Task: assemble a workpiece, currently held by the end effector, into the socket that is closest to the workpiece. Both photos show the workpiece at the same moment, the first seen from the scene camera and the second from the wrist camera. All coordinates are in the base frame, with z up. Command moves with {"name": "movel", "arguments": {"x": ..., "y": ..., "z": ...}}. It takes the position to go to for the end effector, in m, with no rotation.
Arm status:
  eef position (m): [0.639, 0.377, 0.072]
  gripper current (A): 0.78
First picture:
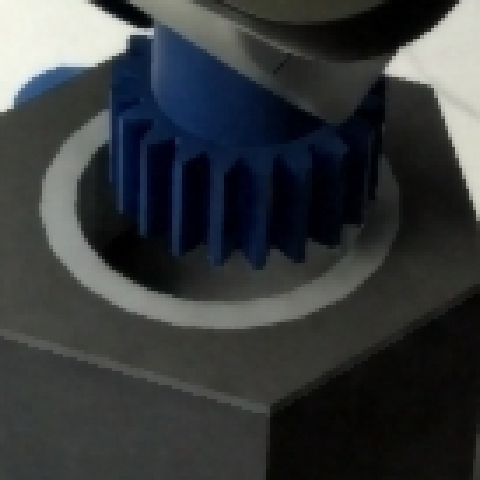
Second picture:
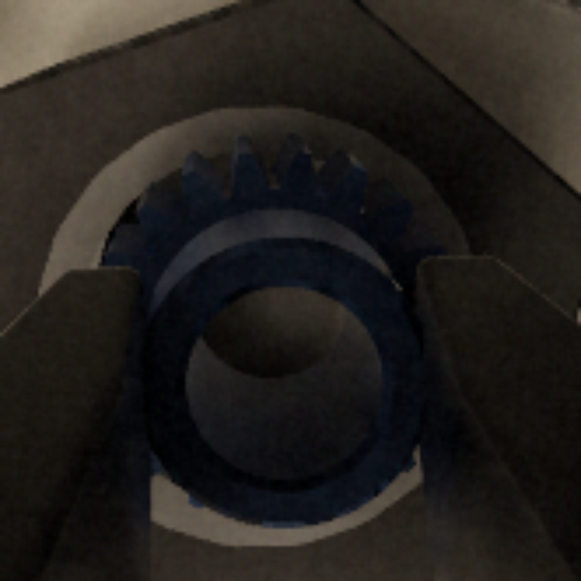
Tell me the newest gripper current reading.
0.78 A
